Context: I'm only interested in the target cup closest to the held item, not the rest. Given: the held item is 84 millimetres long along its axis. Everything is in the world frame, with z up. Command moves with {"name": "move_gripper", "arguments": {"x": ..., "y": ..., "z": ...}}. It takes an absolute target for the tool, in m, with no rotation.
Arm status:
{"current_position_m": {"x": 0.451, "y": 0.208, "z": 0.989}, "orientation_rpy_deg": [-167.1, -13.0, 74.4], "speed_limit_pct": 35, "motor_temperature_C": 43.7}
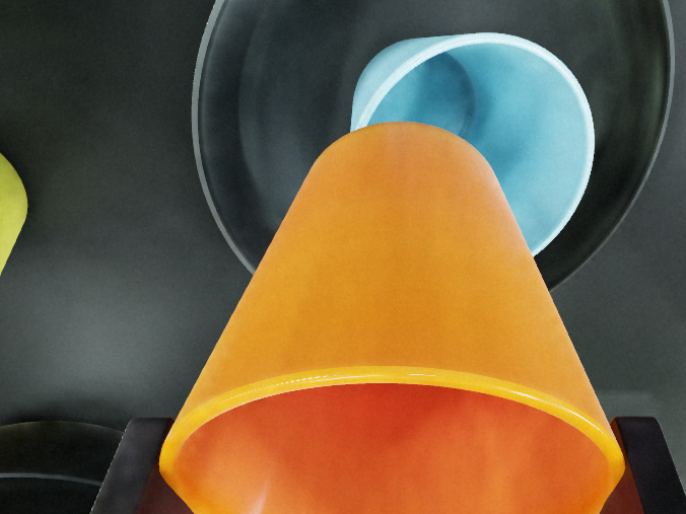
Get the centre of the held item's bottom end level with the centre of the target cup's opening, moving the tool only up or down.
{"name": "move_gripper", "arguments": {"x": 0.451, "y": 0.208, "z": 0.977}}
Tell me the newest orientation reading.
[-167.1, -13.0, 74.4]
